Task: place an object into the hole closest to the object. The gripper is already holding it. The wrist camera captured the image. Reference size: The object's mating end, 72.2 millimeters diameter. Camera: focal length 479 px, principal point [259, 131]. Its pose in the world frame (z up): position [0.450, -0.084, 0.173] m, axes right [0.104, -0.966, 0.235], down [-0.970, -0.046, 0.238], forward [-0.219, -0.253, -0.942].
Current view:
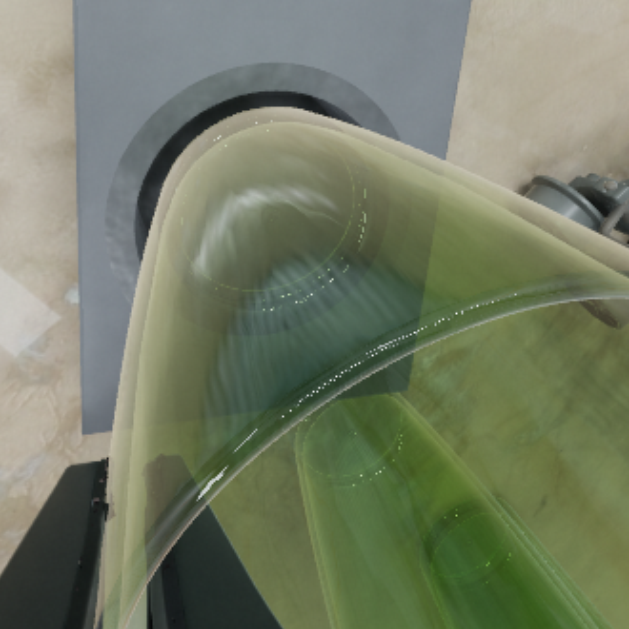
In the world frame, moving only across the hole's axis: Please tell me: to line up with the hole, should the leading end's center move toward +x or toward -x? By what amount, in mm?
4.9 mm -x
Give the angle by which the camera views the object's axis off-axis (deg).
32
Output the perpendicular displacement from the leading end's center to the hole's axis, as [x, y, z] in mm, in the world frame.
[-4.9, -2.3, 0.0]
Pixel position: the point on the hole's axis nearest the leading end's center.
[273, 225]
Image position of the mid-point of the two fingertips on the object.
[129, 486]
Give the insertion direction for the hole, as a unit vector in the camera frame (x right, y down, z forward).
[-0.24, -0.24, 0.94]
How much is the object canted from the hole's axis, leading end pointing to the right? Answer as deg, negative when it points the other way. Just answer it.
-1
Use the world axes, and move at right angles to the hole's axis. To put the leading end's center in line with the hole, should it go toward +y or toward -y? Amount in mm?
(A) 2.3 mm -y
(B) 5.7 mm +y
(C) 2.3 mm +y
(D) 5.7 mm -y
A
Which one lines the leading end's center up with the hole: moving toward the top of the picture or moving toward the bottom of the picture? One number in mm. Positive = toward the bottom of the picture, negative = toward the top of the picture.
5.1
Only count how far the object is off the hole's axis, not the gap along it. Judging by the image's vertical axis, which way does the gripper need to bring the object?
Down
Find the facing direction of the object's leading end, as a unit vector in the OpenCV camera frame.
[-0.25, -0.31, 0.92]
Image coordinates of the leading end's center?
[267, 209]
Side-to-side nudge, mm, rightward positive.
1.7 mm
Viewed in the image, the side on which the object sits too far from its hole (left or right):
Left
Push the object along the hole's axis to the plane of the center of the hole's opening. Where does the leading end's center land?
[264, 205]
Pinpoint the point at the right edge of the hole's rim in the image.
[389, 208]
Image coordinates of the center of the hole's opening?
[269, 220]
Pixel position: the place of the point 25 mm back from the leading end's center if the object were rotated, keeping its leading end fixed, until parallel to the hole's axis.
[293, 251]
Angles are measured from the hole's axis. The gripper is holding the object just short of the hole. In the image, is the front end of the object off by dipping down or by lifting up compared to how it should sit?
up
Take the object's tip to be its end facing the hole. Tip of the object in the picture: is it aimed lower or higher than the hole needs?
higher
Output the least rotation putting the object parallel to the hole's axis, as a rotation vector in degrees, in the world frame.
[-1, 5, 0]
